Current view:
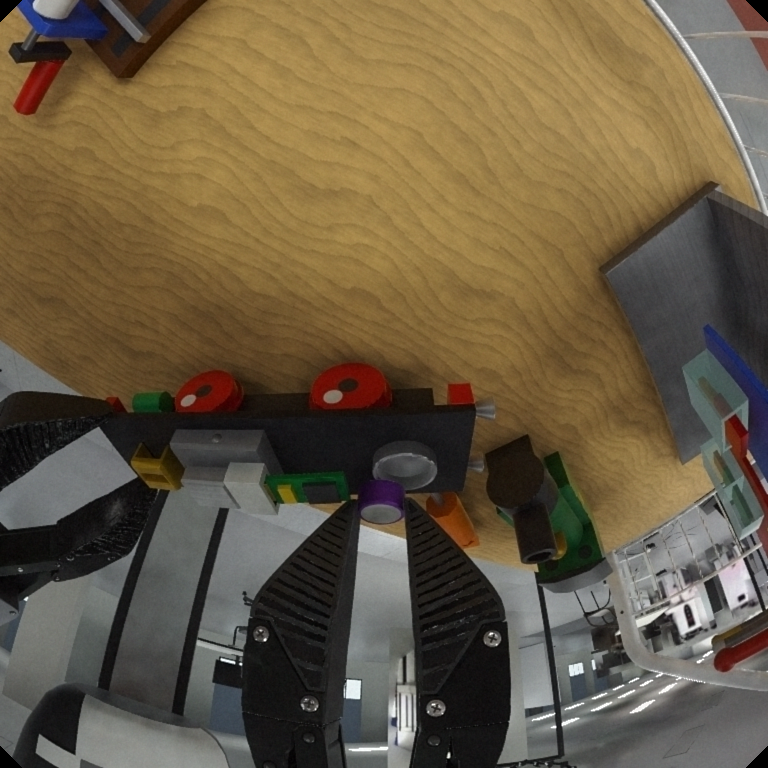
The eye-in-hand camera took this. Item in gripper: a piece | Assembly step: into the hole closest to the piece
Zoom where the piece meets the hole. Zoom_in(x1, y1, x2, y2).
zoom_in(320, 400, 480, 560)
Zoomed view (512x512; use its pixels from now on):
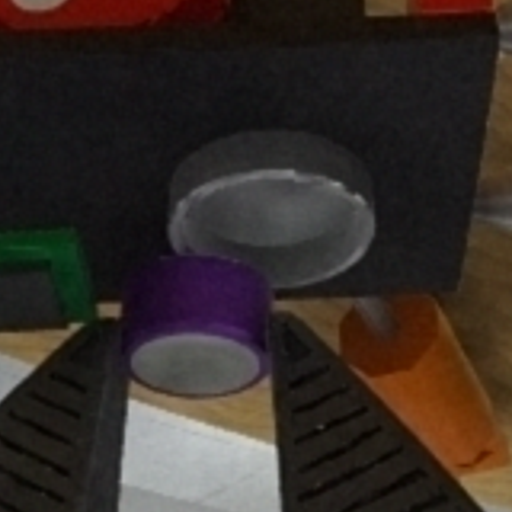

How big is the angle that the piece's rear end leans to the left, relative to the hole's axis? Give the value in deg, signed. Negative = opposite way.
0

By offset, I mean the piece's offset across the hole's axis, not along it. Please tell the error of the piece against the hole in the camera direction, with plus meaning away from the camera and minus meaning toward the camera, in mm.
+12 mm

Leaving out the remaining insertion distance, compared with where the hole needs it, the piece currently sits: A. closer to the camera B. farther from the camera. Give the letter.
B

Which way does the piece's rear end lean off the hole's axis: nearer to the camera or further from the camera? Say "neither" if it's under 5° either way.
neither
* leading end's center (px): (197, 293)
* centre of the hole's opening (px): (271, 234)
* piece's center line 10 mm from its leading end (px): (195, 365)
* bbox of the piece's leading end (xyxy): [122, 250, 273, 331]
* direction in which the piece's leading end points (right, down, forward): [0.02, -0.65, 0.76]
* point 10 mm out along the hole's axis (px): (273, 311)
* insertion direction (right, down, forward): [0.02, -0.66, 0.75]

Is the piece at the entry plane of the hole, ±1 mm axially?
yes
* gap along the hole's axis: 0 mm
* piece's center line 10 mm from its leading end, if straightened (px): (195, 366)
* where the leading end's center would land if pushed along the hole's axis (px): (197, 291)
